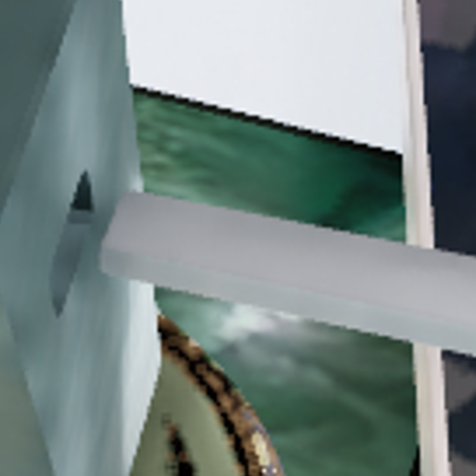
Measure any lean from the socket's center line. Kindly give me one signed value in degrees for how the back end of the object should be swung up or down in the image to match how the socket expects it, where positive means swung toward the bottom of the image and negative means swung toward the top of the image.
-3°
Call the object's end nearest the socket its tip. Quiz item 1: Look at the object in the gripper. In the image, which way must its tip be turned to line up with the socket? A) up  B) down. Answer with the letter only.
B
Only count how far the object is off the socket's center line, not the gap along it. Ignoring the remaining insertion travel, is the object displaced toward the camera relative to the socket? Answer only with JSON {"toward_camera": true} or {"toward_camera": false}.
{"toward_camera": false}
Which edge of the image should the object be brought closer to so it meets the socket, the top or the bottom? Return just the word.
bottom
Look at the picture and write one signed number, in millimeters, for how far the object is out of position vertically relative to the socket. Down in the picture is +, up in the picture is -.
-1.6 mm
